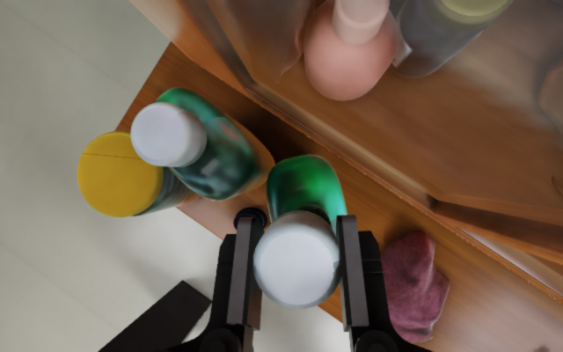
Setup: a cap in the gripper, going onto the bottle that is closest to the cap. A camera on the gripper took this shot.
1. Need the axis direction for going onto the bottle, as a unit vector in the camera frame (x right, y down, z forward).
[0.09, -0.01, 1.00]
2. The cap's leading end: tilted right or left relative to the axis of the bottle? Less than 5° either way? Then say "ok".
ok
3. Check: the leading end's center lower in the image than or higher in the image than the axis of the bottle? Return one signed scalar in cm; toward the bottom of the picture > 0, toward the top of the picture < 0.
+0.24
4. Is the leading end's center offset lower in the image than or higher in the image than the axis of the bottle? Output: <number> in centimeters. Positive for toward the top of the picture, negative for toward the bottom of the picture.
-0.24
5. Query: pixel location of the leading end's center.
(299, 247)
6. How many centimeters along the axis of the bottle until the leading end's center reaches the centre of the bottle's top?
Hard to tell when looking along the axis: roughly 0.80 to 2.50 cm. A look from the side would help.
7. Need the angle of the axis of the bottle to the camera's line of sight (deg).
11
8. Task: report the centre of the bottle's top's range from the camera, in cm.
15.1 cm
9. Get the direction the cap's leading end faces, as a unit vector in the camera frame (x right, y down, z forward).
[0.11, -0.07, 0.99]
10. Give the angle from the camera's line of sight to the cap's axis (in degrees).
17
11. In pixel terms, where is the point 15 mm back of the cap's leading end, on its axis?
(297, 259)
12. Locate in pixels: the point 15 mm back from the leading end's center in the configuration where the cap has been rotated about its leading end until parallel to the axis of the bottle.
(298, 257)
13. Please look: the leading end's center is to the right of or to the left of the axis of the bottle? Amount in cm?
0.37 cm left
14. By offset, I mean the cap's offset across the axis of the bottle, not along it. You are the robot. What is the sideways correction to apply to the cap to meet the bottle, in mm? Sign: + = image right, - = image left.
+3.7 mm
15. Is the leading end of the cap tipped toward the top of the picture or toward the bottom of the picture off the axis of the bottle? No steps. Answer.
up
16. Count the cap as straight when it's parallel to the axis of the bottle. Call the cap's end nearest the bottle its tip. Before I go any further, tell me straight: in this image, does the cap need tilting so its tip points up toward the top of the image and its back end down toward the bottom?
No
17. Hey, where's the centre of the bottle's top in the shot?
(309, 234)
